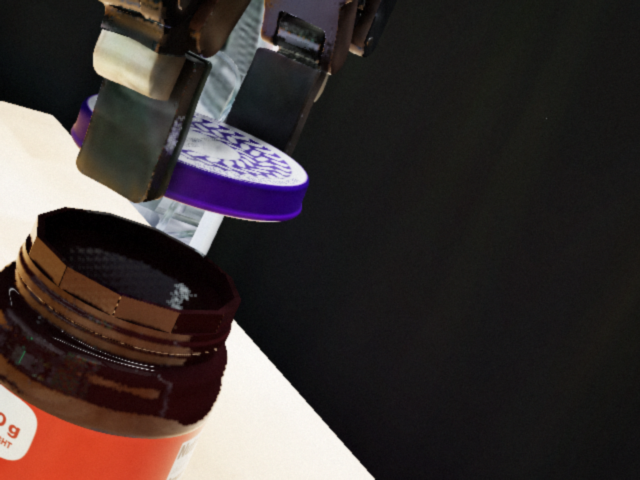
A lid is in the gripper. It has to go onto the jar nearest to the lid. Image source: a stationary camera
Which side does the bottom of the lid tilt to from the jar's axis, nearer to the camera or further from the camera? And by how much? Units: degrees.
Further, 1°

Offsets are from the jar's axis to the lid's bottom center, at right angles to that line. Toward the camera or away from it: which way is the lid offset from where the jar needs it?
Away

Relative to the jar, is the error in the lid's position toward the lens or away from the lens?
Away from the lens
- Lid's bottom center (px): (188,169)
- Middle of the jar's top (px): (141,258)
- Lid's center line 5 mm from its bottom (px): (194,153)
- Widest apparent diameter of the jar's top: 219 px
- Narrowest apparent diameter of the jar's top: 75 px
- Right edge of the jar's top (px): (241,299)
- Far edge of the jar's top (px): (155,227)
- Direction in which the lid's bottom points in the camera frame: [-0.36, 0.89, 0.27]
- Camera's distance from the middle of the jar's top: 25.6 cm
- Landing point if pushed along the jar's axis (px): (153,252)
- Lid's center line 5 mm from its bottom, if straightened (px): (195,153)
